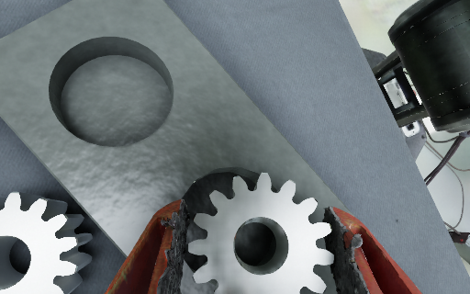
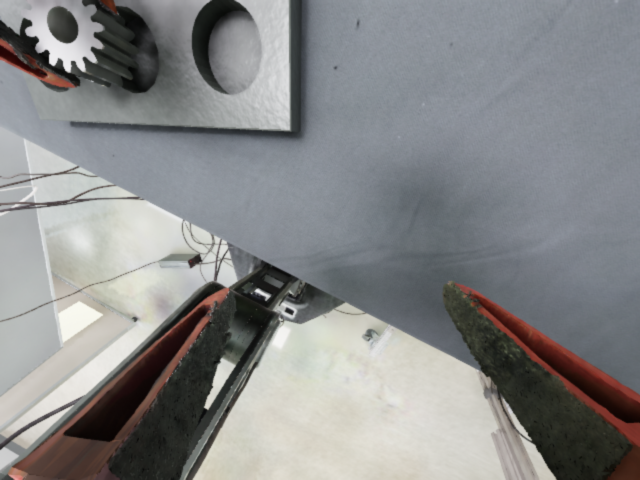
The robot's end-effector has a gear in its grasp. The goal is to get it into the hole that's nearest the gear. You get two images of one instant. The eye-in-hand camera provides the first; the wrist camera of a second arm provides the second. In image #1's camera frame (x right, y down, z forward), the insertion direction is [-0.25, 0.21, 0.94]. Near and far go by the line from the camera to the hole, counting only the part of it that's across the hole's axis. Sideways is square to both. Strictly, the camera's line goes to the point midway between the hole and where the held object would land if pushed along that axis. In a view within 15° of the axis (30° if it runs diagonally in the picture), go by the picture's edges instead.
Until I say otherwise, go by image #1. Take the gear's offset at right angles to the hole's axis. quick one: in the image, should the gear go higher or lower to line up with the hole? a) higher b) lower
a
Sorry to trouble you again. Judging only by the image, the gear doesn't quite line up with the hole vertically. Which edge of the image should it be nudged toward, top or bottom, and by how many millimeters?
Top, 5 mm
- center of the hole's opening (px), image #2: [128, 52]
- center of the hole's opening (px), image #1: [234, 224]
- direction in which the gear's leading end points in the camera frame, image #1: [0.00, 0.28, 0.96]
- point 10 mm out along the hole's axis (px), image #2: [112, 47]
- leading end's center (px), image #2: [105, 48]
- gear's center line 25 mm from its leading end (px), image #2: [62, 25]
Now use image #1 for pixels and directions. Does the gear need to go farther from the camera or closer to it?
Closer to the camera, by 7 mm.
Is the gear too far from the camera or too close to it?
Too far from the camera, by 7 mm.
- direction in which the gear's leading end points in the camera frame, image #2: [0.02, -0.28, 0.96]
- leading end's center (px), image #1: [255, 243]
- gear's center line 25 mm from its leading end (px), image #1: [261, 245]
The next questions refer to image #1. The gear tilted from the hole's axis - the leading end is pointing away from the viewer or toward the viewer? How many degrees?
away, 15 degrees
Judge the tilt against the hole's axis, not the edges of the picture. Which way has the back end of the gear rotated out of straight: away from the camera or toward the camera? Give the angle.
Toward the camera, 15°
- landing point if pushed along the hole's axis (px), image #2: [117, 52]
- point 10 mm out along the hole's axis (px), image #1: [241, 225]
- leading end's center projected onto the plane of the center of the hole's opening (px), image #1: [249, 242]
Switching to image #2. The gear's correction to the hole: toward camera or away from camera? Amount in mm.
Toward camera, 9 mm.
